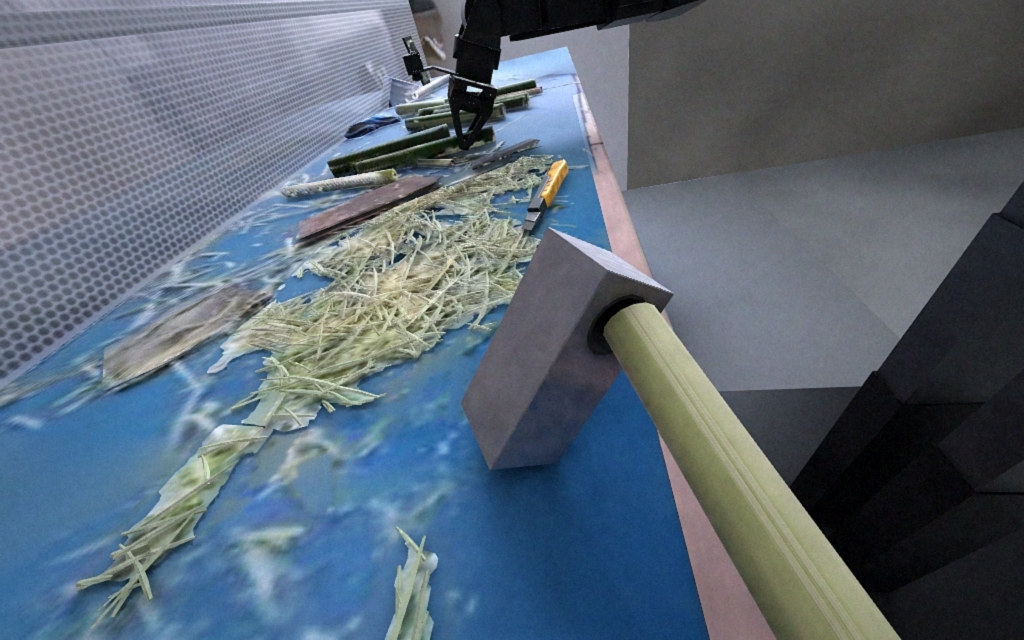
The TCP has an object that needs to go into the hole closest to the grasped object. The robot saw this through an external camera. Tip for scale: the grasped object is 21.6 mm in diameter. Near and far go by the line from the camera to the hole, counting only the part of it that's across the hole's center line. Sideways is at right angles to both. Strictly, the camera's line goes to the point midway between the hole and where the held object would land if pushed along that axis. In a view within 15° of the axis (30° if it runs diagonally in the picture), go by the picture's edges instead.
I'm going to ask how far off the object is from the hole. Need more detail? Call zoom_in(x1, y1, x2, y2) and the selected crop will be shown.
zoom_in(530, 200, 890, 560)
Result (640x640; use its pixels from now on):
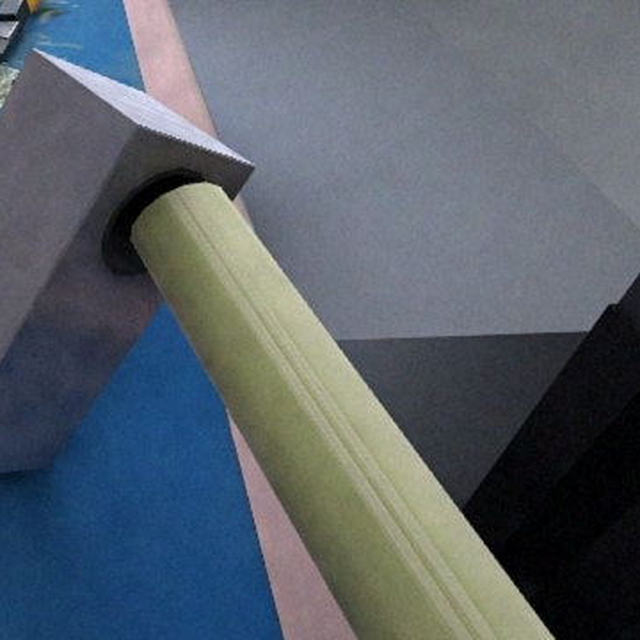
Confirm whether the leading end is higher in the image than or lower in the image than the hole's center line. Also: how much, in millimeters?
3.9 mm higher
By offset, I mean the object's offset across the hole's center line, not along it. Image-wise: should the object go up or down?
Down
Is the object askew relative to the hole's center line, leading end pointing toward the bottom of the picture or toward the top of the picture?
up
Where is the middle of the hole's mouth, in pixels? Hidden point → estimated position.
[156, 224]
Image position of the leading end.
[177, 218]
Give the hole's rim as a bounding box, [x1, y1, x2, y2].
[107, 174, 202, 270]
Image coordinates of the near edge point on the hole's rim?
[128, 201]
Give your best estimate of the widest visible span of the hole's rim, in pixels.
117
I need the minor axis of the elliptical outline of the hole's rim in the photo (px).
67
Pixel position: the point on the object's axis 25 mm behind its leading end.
[240, 316]
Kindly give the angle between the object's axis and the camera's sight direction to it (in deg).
59
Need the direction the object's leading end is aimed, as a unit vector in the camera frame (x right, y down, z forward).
[-0.27, -0.73, 0.64]
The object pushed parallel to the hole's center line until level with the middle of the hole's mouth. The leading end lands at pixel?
[167, 210]
